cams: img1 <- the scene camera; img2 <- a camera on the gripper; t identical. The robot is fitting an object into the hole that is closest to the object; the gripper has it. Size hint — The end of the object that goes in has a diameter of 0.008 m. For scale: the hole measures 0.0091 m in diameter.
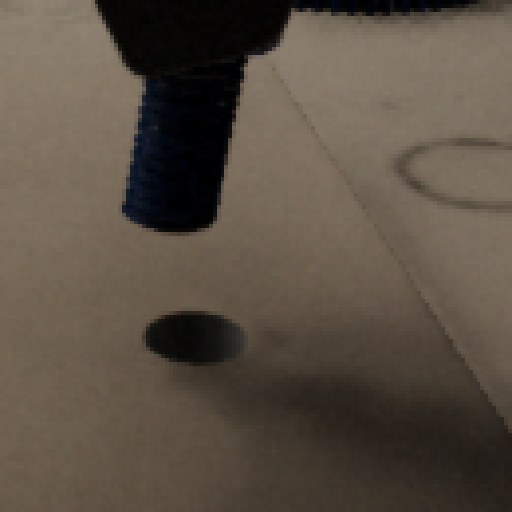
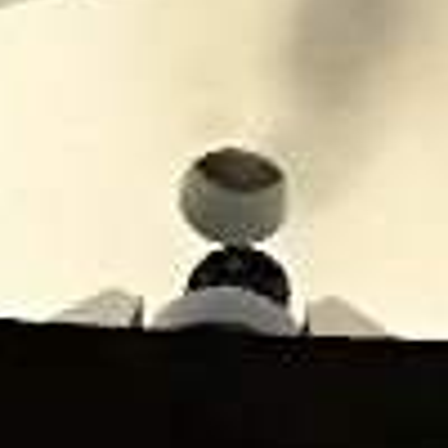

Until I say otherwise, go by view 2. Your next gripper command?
Swing the object's rear end 9° further from the camera, pivoting on its leading end. Move the object 0.16 cm to the left and 0.22 cm nearer to the camera. Then push it straight in.
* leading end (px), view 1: (169, 213)
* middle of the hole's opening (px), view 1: (196, 336)
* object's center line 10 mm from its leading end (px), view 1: (188, 108)
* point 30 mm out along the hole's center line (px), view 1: (205, 16)
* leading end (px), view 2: (238, 290)
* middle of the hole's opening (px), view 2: (234, 198)
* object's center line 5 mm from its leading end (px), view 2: (234, 311)
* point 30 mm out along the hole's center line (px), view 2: (203, 369)
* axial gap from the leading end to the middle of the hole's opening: 1.25 cm
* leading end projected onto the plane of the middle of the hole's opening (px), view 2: (249, 224)
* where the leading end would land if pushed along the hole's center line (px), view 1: (166, 339)
